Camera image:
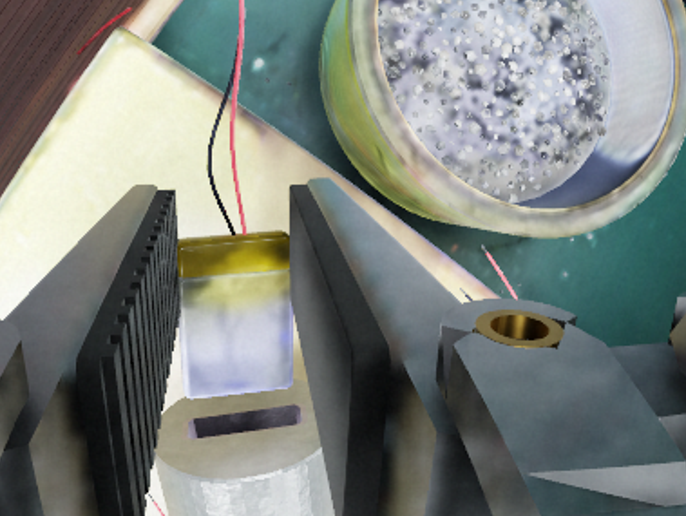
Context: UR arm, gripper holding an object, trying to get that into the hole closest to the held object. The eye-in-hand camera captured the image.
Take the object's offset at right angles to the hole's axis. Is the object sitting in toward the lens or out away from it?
in
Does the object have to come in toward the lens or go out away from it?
out
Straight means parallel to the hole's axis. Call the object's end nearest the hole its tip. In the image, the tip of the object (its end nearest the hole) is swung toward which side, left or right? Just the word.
left
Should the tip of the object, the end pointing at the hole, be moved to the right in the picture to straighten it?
Yes
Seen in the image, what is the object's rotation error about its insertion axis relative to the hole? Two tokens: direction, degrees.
anticlockwise 9
